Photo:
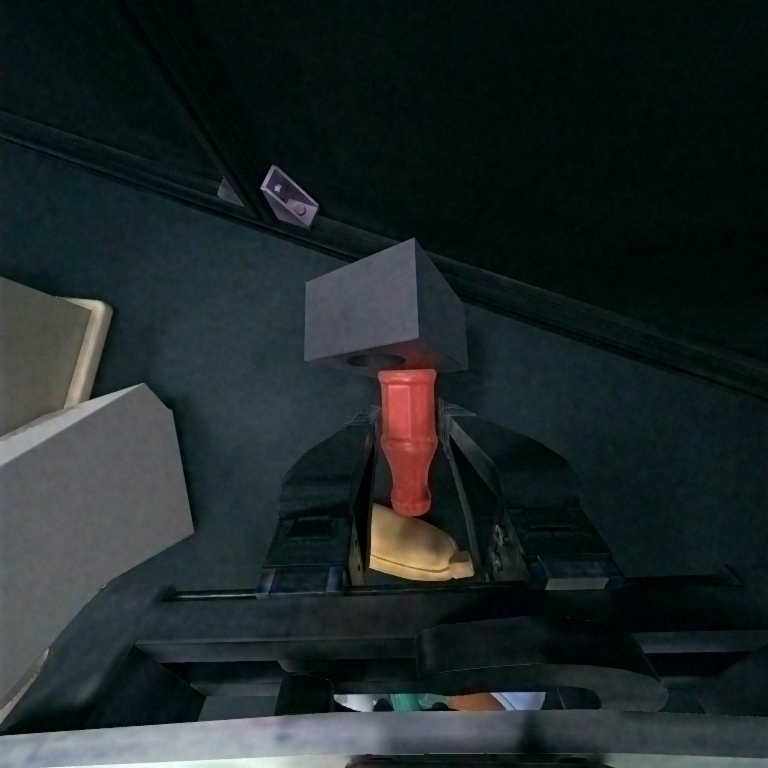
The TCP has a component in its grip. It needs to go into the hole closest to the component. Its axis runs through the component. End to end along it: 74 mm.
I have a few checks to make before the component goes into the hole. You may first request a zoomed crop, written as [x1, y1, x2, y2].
[320, 290, 580, 550]
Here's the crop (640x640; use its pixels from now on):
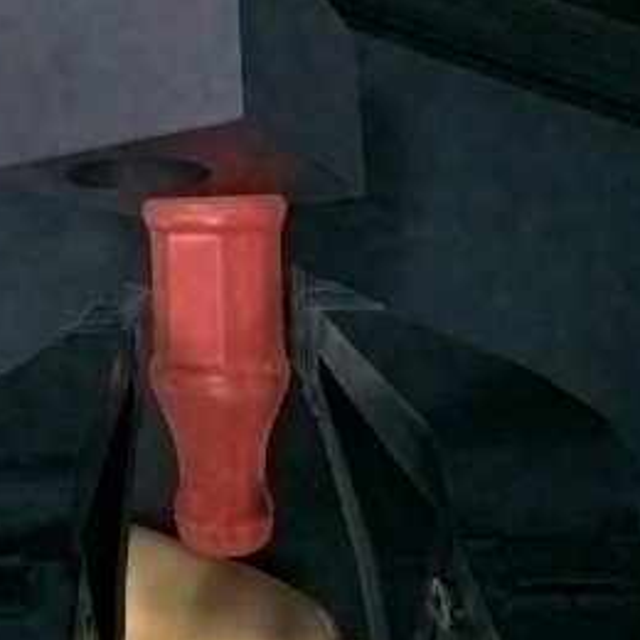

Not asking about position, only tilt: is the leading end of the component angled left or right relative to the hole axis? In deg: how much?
1° left

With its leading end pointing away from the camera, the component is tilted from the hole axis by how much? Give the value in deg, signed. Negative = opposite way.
-12

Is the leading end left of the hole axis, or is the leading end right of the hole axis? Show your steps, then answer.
Leading end at [213, 196], hole at [137, 175]
Gap along the axis ≈ 5.1 mm
Pushed straight in, it lands at [212, 173]
Its miss has a component of 75.1 px right
Scale that way ≈ 4.65 px/mm
Offset = 75.1 / 4.65 = 16.2 mm
Answer: right
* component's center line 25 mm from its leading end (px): [217, 312]
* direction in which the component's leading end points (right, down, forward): [-0.04, -1.00, -0.05]
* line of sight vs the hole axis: 76°
